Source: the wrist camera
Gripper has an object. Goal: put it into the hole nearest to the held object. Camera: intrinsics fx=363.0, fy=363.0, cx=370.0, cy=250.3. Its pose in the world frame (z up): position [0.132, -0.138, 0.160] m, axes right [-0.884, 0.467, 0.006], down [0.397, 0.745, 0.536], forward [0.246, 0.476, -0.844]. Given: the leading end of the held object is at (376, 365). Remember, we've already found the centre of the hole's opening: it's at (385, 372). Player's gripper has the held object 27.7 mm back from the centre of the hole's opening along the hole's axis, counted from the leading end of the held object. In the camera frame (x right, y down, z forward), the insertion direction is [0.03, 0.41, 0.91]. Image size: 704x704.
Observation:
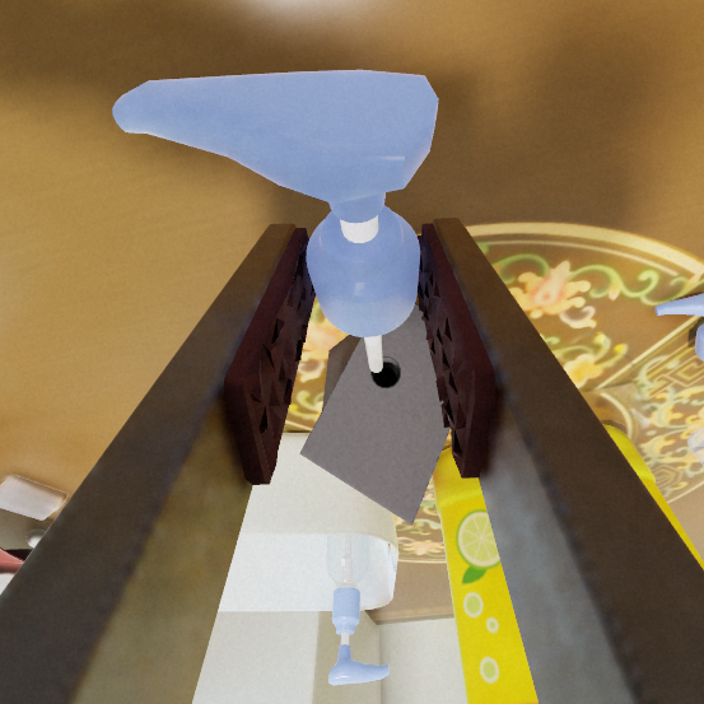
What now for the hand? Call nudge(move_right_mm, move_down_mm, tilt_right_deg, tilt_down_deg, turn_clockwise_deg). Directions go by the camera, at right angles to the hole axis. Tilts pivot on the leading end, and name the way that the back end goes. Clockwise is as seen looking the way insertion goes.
nudge(3.4, -0.6, 1, 9, 0)

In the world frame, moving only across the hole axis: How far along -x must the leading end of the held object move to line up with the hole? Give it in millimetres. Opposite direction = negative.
3.2

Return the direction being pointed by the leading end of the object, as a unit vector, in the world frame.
[0.38, 0.82, -0.42]

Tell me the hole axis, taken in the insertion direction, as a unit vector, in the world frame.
[0.36, 0.75, -0.55]
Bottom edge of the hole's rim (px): (385, 387)
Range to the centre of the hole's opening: 15.7 cm
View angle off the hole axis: 5 deg
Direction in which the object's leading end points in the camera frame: [0.04, 0.54, 0.84]
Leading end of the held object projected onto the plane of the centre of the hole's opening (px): (377, 373)
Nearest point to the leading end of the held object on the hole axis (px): (386, 363)
